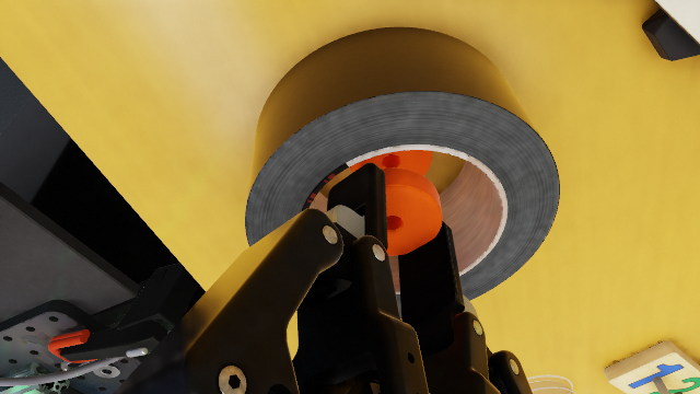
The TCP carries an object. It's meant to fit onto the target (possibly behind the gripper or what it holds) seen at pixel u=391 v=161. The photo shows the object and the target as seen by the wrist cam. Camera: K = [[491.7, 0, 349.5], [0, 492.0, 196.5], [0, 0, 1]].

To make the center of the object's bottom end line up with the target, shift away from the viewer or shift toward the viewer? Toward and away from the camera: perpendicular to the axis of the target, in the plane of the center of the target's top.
Away
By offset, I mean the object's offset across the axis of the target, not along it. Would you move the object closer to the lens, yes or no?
No
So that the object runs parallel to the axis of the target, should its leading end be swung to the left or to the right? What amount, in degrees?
5° left
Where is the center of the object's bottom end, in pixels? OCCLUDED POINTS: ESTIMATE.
(390, 204)
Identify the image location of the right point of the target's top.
(432, 153)
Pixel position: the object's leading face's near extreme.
(382, 167)
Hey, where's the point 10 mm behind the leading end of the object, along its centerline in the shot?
(391, 223)
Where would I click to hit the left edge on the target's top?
(350, 170)
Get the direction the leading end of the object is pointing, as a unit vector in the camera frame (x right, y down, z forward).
[0.02, -0.67, 0.74]
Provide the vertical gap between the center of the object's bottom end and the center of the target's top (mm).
34
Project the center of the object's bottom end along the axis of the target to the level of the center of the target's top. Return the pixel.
(380, 150)
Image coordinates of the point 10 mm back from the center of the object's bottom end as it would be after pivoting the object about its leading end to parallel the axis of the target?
(394, 223)
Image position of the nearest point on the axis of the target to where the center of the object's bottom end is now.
(403, 216)
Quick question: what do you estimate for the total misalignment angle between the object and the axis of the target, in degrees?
5
